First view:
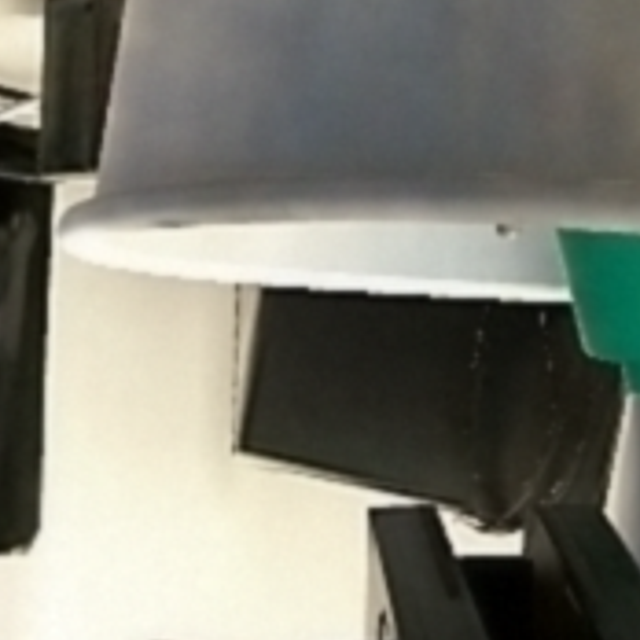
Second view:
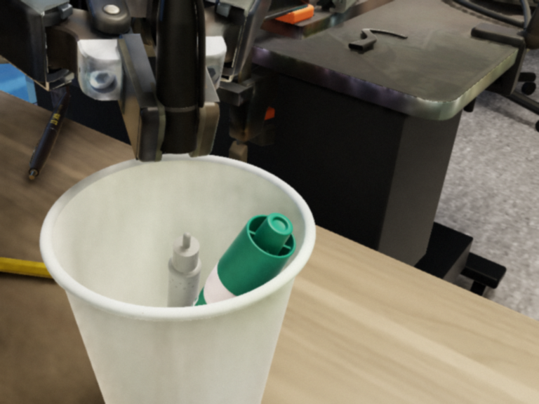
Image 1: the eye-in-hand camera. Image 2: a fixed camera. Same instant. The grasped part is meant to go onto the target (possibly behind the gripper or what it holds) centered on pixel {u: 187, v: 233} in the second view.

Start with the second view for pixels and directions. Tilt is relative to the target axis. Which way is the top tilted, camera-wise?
Away from the camera.

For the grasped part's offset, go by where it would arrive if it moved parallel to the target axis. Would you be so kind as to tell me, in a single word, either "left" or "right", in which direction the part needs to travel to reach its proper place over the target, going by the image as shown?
right
